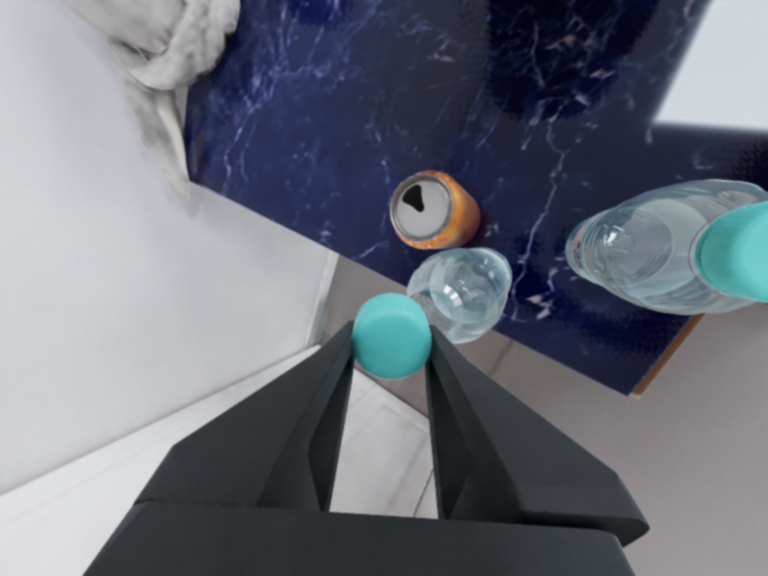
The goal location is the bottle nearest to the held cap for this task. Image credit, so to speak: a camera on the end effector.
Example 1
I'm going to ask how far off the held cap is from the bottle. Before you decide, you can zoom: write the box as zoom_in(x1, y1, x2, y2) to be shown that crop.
zoom_in(330, 220, 510, 400)
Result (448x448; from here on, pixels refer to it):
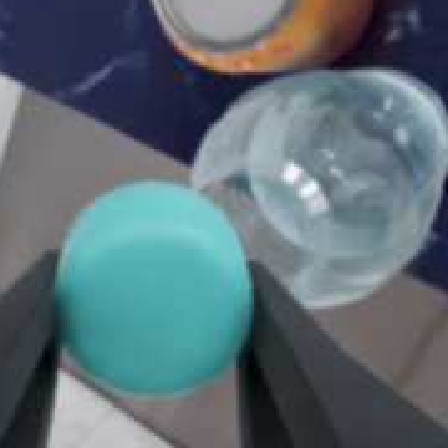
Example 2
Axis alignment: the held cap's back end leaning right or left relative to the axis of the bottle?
Right
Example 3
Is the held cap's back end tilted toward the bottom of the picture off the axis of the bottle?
Yes
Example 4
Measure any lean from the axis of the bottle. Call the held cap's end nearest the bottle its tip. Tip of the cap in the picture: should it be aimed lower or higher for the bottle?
lower
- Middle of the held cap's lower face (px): (152, 268)
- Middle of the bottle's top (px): (256, 228)
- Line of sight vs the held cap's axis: 25°
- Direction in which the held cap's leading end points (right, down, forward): [0.02, -0.28, 0.96]
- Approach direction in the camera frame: [0.45, -0.14, 0.88]
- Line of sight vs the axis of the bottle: 21°
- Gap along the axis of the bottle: 0.0346 m
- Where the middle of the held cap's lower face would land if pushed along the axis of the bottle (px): (220, 225)
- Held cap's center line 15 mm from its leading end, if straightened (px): (109, 295)
